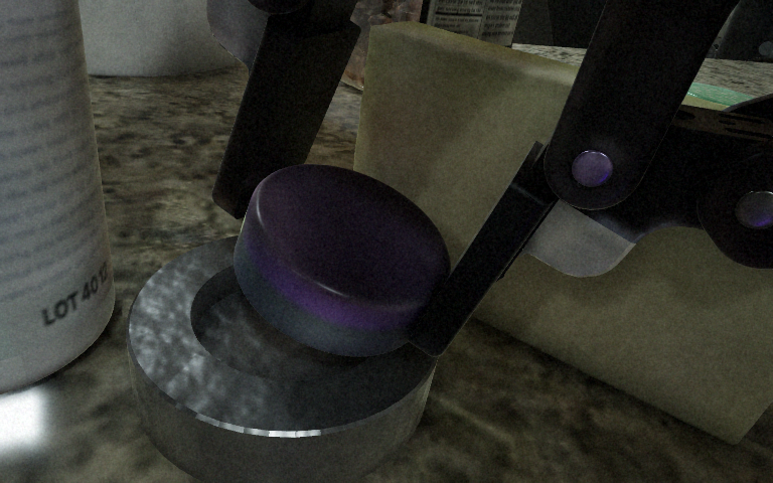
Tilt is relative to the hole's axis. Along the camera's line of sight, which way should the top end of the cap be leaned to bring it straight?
Away from the camera

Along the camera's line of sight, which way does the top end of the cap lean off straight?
Toward the camera

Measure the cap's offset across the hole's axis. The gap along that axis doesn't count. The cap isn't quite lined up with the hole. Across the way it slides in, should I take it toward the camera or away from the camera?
away

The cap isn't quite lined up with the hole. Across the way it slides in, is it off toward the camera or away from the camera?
toward

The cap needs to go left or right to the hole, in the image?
Left

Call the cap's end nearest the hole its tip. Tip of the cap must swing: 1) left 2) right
2

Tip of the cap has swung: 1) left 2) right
1
